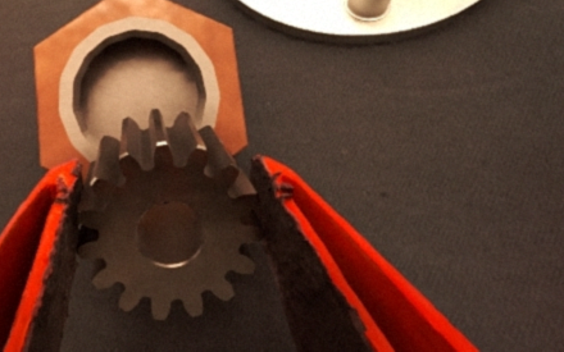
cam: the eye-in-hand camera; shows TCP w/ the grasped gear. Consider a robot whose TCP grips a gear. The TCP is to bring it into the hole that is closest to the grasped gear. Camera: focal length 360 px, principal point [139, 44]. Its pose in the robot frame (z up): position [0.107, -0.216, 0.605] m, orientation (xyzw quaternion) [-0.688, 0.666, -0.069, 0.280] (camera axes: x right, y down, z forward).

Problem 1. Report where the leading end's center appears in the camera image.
[161, 178]

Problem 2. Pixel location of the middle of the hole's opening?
[139, 95]

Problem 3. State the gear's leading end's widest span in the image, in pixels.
145 px

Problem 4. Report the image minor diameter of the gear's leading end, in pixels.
137 px

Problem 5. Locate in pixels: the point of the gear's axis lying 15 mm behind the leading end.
[166, 207]

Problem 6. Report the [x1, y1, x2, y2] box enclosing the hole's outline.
[72, 29, 206, 164]

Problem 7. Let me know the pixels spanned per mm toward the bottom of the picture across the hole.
3.2

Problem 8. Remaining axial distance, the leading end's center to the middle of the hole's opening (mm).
Hard to tell when looking along the axis: roughly 0 to 9 mm. A side view would settle it.

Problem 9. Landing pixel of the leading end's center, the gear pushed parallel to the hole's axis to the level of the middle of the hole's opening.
[159, 173]

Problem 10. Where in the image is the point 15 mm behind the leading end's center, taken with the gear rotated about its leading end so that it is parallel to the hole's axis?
[165, 192]

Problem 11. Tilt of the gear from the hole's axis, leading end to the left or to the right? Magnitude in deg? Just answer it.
0°

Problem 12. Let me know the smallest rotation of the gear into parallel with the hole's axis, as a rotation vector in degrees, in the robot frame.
[-2, 14, 4]

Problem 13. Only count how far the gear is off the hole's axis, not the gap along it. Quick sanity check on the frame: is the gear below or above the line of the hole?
Below

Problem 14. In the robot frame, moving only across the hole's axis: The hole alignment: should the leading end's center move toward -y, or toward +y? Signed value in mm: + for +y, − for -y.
+6.1

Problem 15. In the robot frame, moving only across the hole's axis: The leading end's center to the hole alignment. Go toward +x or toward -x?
+x

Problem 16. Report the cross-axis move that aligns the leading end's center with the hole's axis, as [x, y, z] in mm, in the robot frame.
[21.8, 6.1, 10.5]

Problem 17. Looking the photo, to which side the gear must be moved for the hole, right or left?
Left

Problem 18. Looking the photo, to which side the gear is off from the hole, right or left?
Right

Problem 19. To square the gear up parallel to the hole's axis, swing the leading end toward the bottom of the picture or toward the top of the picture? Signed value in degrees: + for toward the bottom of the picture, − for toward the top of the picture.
+14

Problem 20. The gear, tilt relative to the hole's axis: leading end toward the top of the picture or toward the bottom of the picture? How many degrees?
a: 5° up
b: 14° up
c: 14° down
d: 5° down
b

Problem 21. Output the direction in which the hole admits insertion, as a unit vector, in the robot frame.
[0.34, 0.31, -0.89]
